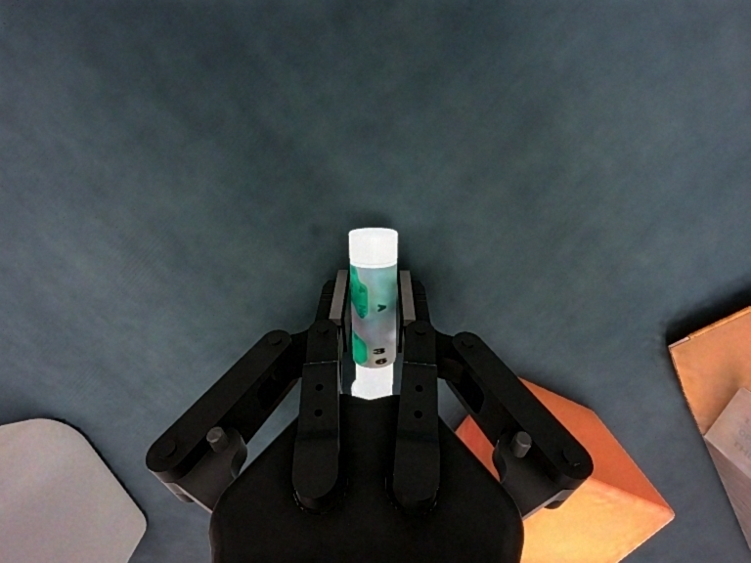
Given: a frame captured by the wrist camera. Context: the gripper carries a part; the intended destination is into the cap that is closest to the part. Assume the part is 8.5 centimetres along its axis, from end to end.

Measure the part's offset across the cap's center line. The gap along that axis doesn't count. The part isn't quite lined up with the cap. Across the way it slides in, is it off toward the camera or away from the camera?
toward
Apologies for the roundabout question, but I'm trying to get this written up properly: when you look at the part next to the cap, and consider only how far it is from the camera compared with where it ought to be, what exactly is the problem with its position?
It's too close to the camera
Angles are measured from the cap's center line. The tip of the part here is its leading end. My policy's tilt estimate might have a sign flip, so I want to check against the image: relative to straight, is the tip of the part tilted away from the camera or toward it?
The tip is tilted toward the camera.
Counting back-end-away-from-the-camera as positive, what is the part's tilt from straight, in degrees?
4 degrees
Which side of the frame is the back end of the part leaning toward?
Right
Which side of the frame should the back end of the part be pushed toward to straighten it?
Left
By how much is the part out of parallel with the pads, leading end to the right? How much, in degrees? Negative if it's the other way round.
0
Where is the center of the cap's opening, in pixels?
(371, 386)
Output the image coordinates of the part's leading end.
(374, 382)
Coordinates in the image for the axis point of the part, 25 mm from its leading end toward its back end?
(374, 342)
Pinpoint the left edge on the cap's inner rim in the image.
(354, 387)
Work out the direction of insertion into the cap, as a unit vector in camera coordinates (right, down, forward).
[0.03, 0.93, 0.38]
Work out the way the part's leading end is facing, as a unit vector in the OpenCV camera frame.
[0.01, 0.95, 0.31]
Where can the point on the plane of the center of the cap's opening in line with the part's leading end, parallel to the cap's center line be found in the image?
(374, 392)
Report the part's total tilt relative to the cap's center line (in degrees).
4
